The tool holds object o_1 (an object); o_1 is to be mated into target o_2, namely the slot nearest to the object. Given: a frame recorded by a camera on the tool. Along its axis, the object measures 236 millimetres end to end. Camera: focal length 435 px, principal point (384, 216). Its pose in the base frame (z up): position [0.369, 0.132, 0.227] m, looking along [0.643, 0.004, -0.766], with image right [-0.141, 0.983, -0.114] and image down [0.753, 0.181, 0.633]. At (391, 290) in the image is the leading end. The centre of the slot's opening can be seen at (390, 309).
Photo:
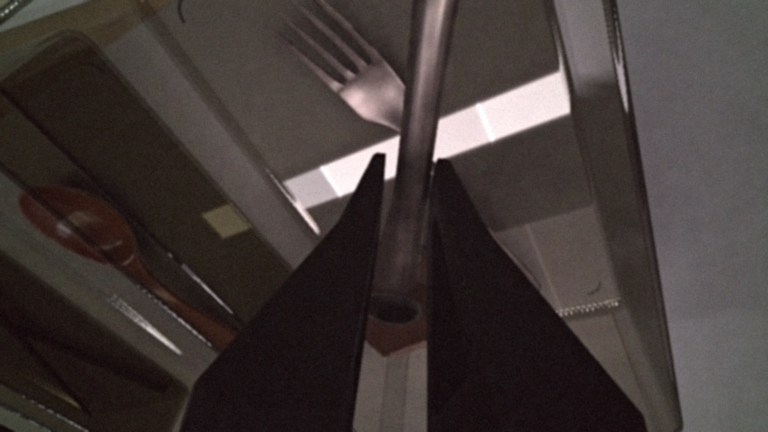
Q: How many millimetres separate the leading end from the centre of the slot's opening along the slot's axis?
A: Can't tell exactly from nearly end-on: probably 0 to 8 mm. A side view would help.

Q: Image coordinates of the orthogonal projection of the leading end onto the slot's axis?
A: (389, 307)

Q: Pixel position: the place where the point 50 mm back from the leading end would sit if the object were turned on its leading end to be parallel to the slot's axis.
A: (369, 263)

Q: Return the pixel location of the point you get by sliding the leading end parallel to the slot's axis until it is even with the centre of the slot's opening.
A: (393, 292)

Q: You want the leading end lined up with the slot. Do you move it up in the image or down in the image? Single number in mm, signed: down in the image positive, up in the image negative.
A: 6

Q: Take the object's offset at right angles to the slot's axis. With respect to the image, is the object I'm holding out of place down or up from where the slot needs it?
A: up

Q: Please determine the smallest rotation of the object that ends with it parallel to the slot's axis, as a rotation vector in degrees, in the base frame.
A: [0, 23, 8]

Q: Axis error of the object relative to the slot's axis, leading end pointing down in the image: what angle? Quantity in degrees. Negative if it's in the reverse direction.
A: 22

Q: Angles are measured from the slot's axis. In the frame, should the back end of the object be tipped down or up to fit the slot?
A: down

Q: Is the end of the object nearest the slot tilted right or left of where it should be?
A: left

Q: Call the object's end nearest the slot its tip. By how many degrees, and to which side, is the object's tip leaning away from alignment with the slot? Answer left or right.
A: 10 degrees, left

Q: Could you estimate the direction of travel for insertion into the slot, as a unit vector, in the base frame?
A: [0.82, 0.19, -0.54]

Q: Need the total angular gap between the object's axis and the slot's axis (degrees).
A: 25 degrees
